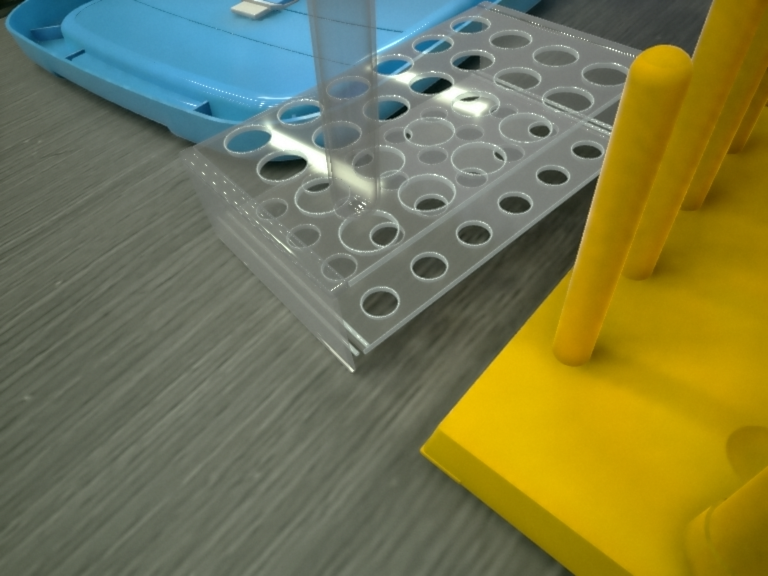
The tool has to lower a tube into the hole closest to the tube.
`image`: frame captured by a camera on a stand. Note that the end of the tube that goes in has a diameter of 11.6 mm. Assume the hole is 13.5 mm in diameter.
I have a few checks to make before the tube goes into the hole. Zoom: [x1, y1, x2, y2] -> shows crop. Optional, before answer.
[200, 30, 450, 280]
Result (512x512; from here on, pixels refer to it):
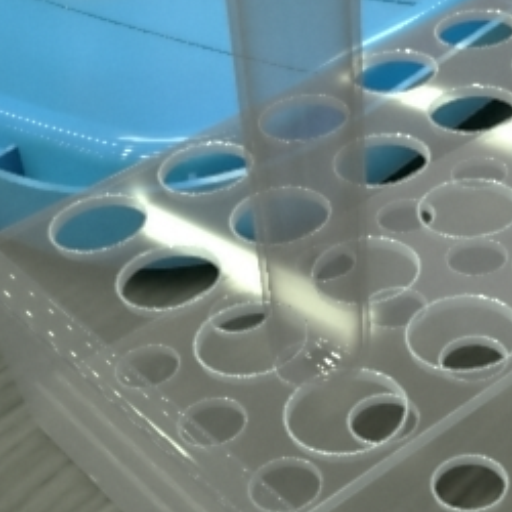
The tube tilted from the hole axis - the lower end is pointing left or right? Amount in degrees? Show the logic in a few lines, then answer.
Lower end at [322, 380]
30 mm back along its center line: [303, 134]
If it were straight, that would be at [281, 144]
The difference has a component of 23.8 px right
At about 10.45 px/mm, that's 23.8 / 10.45 = 2.3 mm
Its top leans asin(2.3 / 30) = 4° that way, so its lower end points left
=> Left, 4°
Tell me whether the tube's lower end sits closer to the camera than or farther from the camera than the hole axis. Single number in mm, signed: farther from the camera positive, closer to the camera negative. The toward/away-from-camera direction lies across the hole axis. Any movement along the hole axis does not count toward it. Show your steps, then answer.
Lower end at [322, 380], hole at [345, 408]
Gap along the axis ≈ 1.0 mm
Pushed straight in, it lands at [323, 387]
Its miss has a component of 25.0 px farther from the camera
Scale that way ≈ 5.83 px/mm
Offset = 25.0 / 5.83 = 4.3 mm
=> 4.3
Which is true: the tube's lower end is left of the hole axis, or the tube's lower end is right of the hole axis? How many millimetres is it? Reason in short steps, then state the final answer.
Lower end at [322, 380], hole at [345, 408]
Gap along the axis ≈ 1.0 mm
Pushed straight in, it lands at [323, 387]
Its miss has a component of 18.5 px left
Scale that way ≈ 8.59 px/mm
Offset = 18.5 / 8.59 = 2.2 mm
=> Left, 2.2 mm
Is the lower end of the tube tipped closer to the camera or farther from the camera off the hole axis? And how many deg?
Closer, 3°
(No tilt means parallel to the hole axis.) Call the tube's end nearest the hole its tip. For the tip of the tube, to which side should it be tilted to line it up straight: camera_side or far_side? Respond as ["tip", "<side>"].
["tip", "far_side"]
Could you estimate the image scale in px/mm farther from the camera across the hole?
6.0
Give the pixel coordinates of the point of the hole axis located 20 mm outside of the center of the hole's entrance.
[323, 264]
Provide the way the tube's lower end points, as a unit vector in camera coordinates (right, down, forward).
[0.02, 0.69, 0.73]
